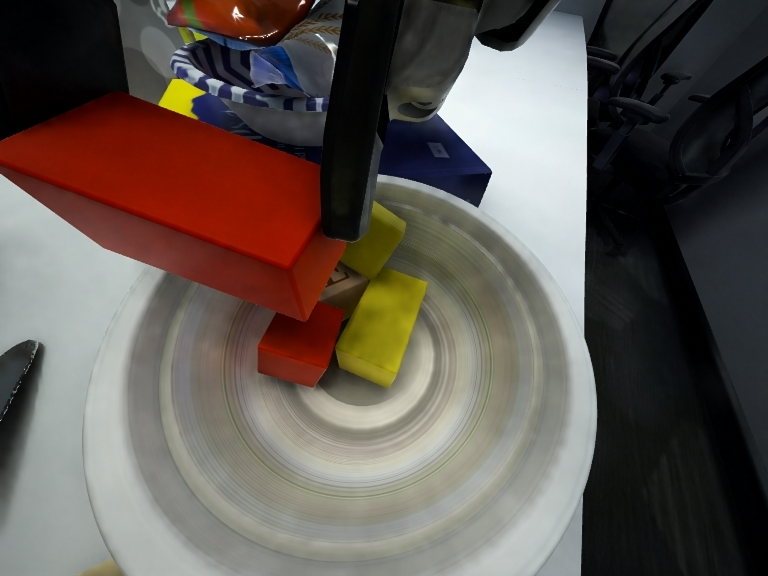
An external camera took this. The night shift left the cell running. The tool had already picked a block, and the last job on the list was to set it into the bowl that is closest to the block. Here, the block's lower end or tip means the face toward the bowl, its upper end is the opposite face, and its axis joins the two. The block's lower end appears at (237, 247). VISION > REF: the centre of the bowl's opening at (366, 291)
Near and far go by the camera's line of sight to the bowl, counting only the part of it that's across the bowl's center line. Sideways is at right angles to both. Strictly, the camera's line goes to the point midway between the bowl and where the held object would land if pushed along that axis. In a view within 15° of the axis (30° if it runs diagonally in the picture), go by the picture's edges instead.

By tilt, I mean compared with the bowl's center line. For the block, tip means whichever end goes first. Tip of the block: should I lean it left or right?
Right.
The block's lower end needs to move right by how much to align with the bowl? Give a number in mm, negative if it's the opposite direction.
35.4
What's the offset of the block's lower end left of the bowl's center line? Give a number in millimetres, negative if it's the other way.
35.4
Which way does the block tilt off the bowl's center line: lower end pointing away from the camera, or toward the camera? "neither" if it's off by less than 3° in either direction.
Away
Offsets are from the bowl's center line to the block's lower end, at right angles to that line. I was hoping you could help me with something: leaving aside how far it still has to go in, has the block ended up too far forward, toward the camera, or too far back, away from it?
back
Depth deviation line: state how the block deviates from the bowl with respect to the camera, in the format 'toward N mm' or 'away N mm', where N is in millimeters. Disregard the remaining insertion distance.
away 18.3 mm
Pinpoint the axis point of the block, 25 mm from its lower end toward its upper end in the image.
(192, 173)
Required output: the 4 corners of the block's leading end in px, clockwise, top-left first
(103, 249), (181, 185), (346, 246), (306, 323)
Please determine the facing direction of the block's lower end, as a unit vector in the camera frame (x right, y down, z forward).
[-0.17, 0.47, 0.87]
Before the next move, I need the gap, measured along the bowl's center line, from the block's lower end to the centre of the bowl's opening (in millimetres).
14.6 mm
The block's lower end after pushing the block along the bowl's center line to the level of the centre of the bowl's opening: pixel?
(255, 276)
